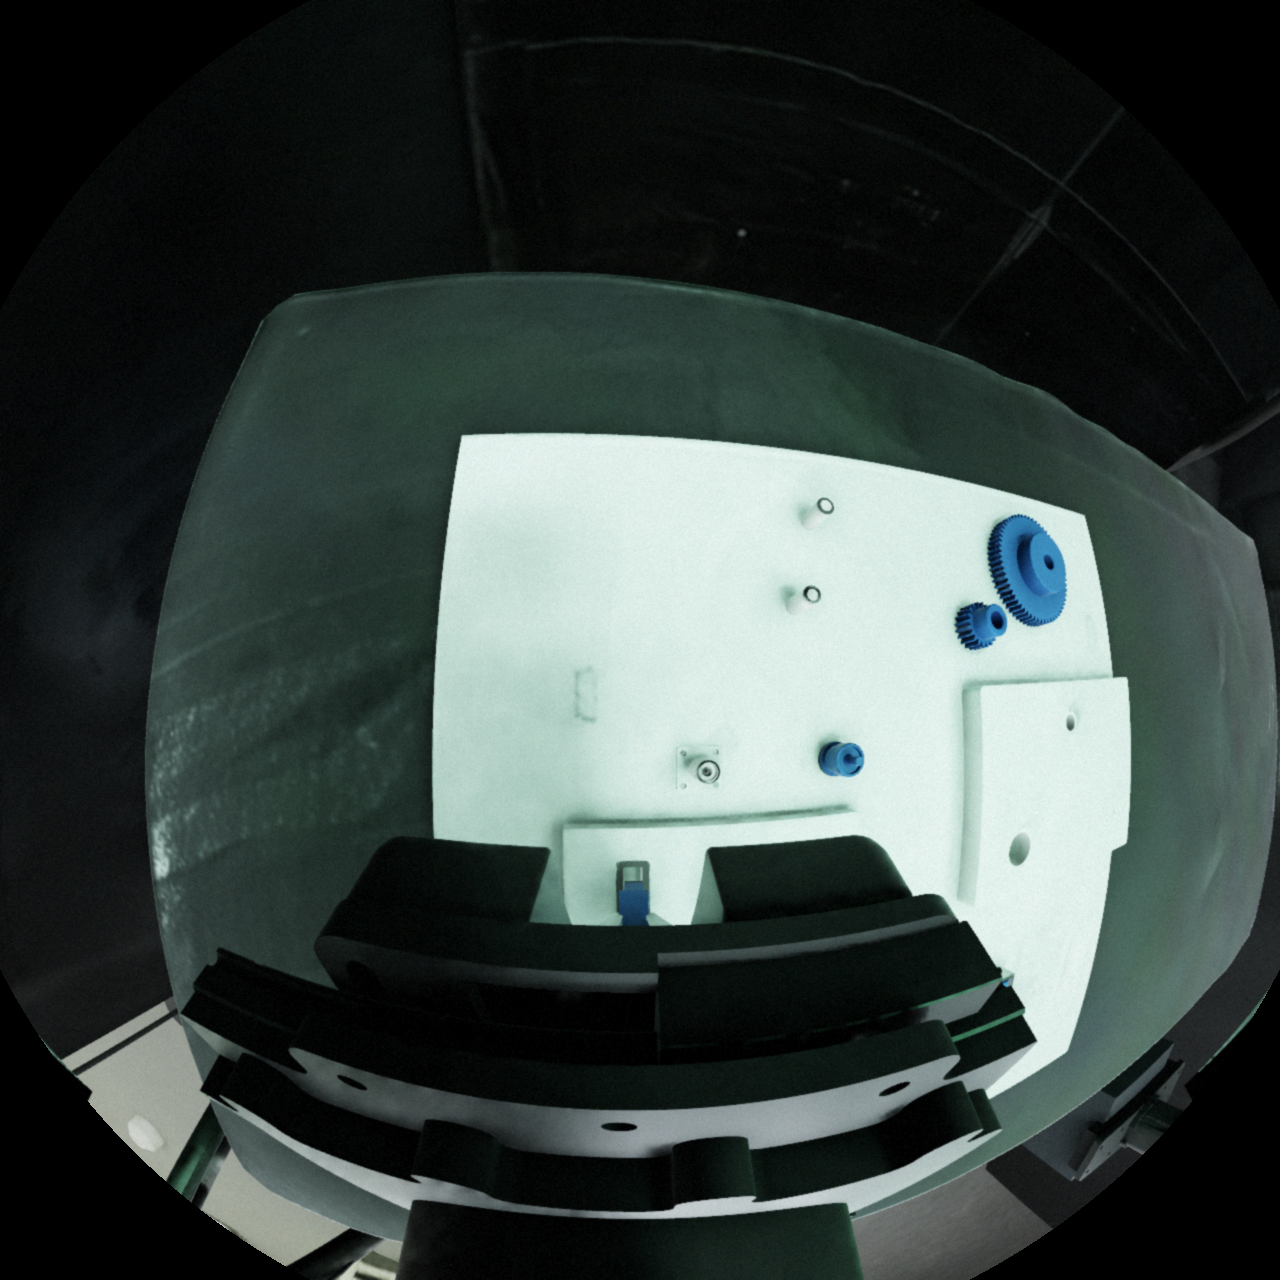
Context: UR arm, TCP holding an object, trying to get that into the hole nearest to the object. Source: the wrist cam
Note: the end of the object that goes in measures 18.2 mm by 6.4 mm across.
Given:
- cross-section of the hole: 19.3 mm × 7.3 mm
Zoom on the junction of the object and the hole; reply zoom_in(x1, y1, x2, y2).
zoom_in(570, 850, 680, 960)
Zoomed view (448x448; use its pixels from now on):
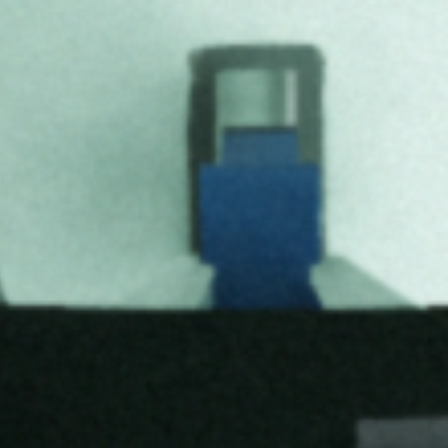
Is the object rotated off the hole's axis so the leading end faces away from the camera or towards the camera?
towards
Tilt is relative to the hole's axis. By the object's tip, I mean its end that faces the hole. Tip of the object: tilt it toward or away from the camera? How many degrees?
Away, 7°
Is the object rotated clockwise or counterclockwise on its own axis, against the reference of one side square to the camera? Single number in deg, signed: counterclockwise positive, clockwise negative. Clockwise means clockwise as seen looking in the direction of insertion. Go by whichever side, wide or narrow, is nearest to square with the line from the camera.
1
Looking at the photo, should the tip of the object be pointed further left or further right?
It should be pointed further left.
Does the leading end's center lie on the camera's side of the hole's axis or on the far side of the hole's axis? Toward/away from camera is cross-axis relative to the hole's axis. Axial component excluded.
far side
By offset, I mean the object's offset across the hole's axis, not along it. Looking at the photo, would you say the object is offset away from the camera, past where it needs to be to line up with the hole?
Yes
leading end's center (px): (262, 218)
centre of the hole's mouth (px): (256, 169)
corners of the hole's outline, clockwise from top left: (214, 70), (297, 68), (297, 265), (216, 267)
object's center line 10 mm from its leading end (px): (262, 273)
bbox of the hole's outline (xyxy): [214, 68, 297, 267]
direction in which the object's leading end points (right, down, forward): [-0.01, 0.04, 1.00]
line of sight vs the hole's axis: 19°
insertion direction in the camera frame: [-0.10, 0.18, 0.98]
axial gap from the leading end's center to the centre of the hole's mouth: 8.2 mm
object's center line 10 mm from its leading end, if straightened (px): (273, 259)
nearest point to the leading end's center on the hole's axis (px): (264, 199)
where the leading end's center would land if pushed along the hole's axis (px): (254, 188)
